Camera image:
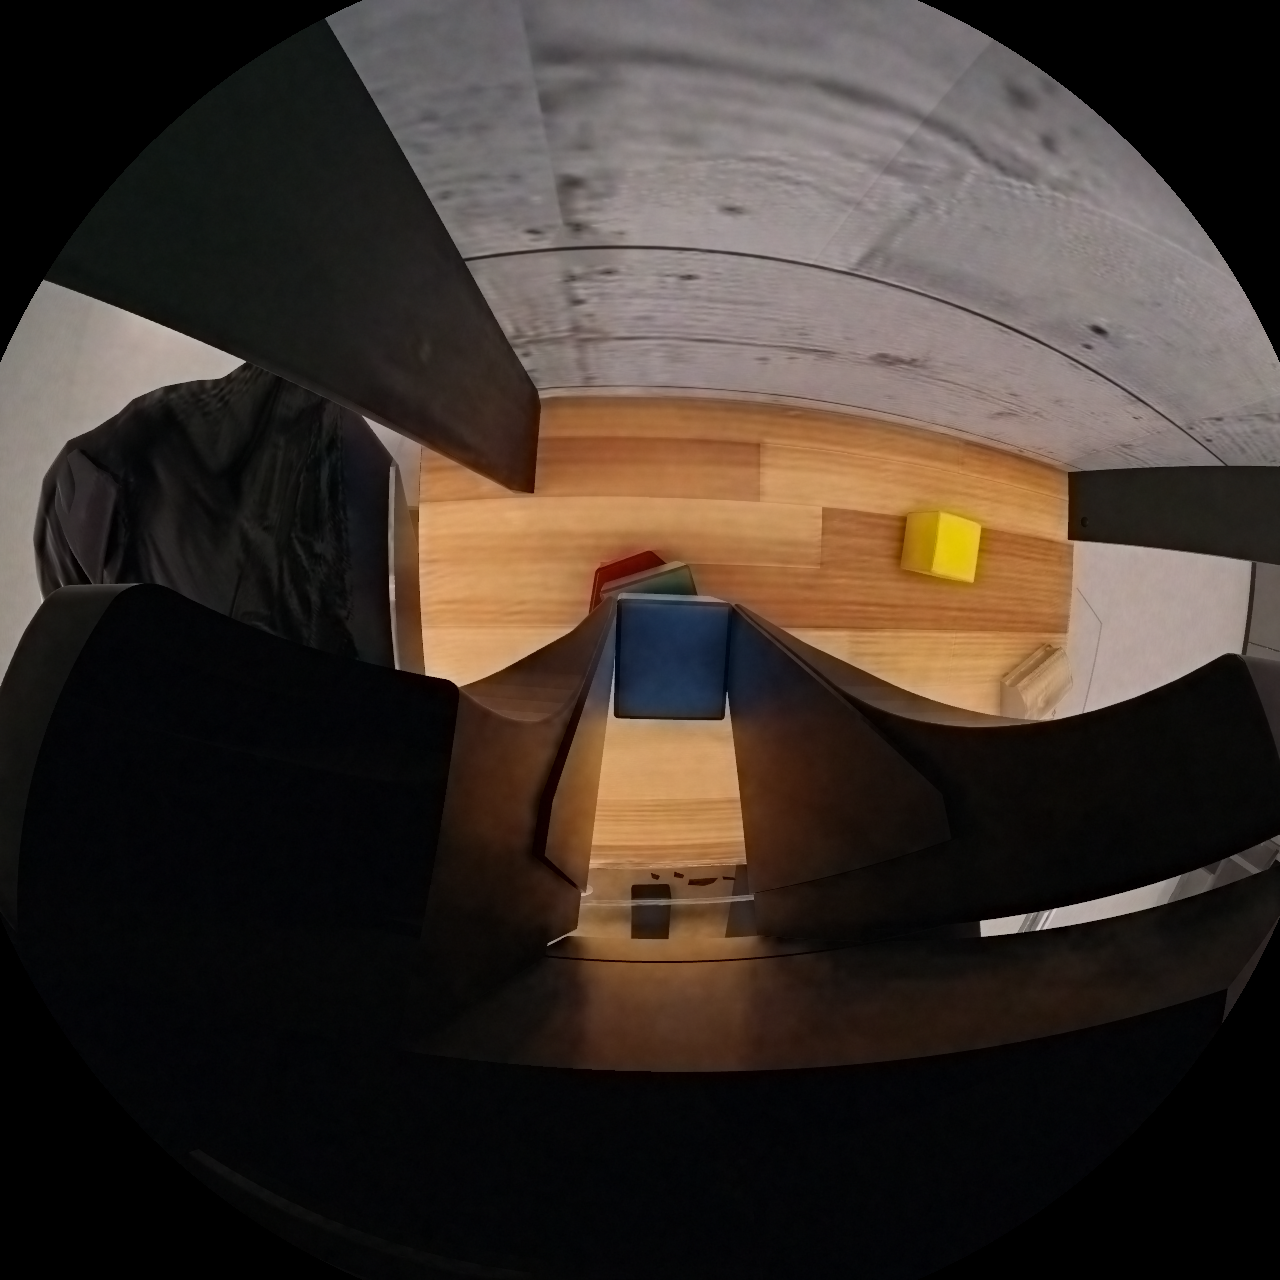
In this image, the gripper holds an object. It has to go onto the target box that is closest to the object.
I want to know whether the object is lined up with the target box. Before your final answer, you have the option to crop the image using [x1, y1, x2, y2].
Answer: [520, 480, 790, 750]
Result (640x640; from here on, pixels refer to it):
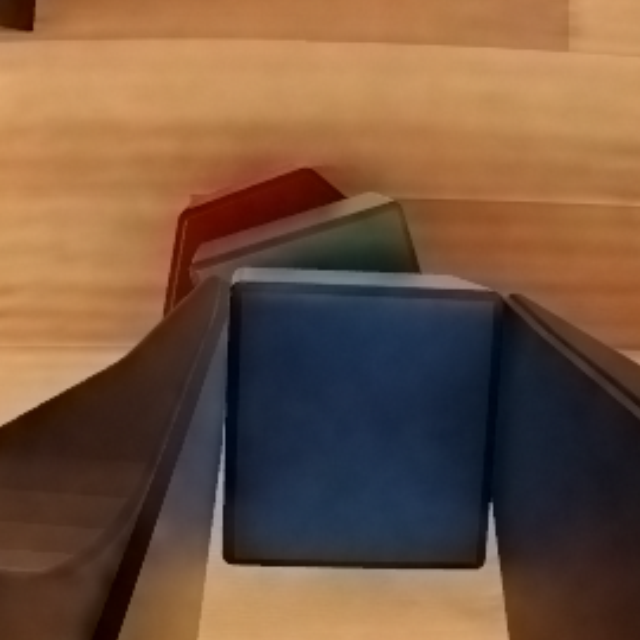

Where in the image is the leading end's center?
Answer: [341, 390]

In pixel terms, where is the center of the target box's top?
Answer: [325, 336]

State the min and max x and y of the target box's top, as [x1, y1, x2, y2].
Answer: [185, 197, 461, 470]

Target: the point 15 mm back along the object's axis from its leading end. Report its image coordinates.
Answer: [352, 411]

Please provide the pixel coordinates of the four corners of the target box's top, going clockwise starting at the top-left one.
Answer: [185, 264], [401, 197], [461, 405], [252, 470]

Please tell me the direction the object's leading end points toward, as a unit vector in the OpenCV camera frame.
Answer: [-0.03, -0.15, 0.99]

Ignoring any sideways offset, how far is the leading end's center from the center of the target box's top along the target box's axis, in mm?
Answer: Can't tell exactly from nearly end-on: about 3 to 19 mm. A look from the side would settle it.

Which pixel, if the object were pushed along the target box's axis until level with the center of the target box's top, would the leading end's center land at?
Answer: [338, 381]

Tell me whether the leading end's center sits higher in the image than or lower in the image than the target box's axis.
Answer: lower

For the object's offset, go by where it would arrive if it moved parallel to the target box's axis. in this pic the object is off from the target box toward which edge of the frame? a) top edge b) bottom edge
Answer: b

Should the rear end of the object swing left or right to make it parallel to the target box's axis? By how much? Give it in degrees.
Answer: 0 degrees

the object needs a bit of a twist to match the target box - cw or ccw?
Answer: ccw

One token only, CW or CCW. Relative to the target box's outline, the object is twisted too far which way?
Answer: CW

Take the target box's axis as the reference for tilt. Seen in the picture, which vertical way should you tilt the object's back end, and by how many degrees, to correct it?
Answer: Down, 3°

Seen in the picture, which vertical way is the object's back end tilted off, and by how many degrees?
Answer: Up, 3°

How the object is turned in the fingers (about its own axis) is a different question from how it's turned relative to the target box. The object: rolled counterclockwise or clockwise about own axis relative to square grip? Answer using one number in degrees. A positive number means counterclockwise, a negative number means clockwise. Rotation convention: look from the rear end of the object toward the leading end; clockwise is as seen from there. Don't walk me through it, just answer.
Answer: 1

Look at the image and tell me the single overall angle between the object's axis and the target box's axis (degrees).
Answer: 3
